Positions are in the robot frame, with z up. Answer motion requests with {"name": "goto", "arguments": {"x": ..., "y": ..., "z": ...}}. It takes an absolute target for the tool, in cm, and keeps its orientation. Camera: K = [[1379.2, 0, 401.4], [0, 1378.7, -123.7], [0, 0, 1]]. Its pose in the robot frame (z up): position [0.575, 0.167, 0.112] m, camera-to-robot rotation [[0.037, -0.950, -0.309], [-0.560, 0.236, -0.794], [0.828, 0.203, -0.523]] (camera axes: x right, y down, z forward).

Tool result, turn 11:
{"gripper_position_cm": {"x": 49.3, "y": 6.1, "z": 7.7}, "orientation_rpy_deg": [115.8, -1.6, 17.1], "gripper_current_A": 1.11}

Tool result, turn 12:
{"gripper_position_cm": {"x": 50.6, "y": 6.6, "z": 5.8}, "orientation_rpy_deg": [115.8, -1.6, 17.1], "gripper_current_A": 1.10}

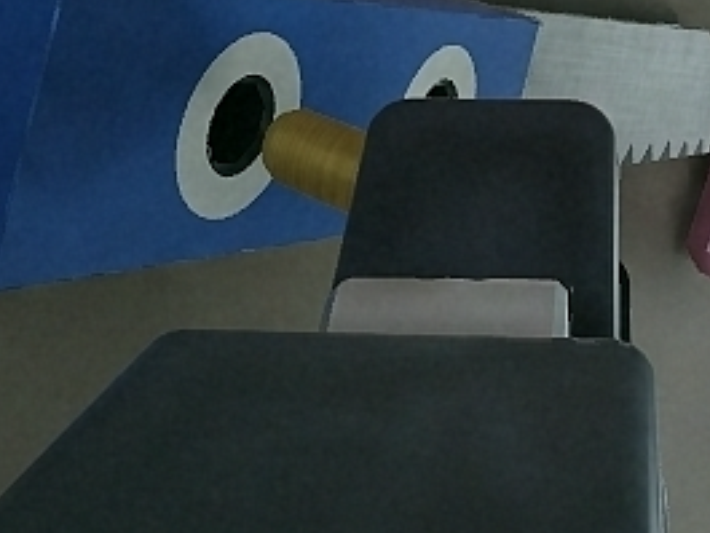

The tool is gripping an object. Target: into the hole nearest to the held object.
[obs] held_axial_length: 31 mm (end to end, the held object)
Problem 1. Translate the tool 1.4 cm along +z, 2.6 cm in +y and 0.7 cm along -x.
{"name": "goto", "arguments": {"x": 49.9, "y": 9.2, "z": 7.2}}
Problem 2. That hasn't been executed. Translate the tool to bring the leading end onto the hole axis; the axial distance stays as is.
{"name": "goto", "arguments": {"x": 50.2, "y": 6.1, "z": 5.8}}
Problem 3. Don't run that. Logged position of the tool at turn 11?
{"x": 49.3, "y": 6.1, "z": 7.7}
